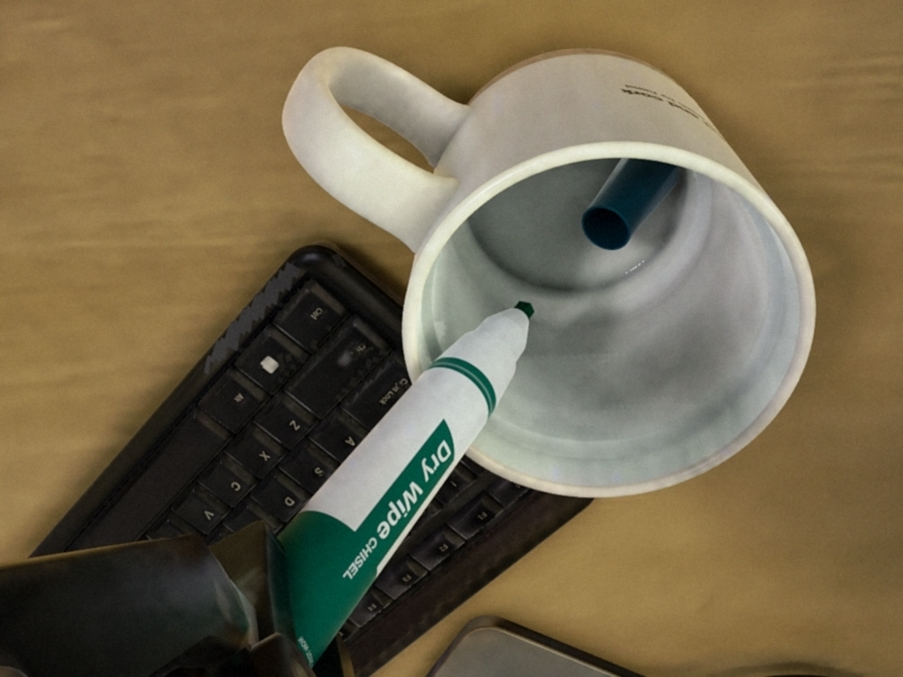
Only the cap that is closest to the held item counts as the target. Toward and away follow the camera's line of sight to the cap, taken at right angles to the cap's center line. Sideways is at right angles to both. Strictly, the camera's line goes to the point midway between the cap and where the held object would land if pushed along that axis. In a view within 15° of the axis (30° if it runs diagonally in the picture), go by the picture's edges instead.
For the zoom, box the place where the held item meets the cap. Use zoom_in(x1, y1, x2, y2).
zoom_in(460, 140, 680, 360)
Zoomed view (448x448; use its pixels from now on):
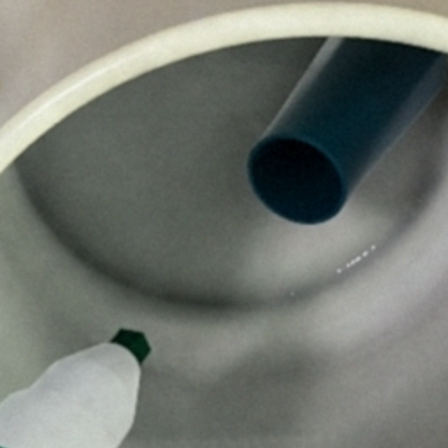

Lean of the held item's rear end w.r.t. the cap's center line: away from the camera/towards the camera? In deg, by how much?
7.9° towards

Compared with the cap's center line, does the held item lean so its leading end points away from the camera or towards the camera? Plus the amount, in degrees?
7.9° away

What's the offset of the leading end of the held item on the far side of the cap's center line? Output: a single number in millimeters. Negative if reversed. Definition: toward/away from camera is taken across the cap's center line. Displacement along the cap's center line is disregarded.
+6

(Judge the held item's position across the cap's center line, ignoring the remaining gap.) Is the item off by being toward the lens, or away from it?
Away from the lens, 6 mm.

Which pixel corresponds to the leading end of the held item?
(134, 335)

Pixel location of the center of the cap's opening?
(296, 180)

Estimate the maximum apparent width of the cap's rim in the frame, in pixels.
97

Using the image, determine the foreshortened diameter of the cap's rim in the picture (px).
74

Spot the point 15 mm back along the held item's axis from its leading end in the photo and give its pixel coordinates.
(83, 399)

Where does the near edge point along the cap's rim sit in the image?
(319, 150)

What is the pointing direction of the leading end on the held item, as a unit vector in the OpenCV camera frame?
[0.47, -0.54, 0.70]

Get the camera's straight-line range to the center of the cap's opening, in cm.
24.5 cm

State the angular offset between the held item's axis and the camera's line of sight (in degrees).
40.5

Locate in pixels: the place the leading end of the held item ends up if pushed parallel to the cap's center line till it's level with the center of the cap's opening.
(251, 185)
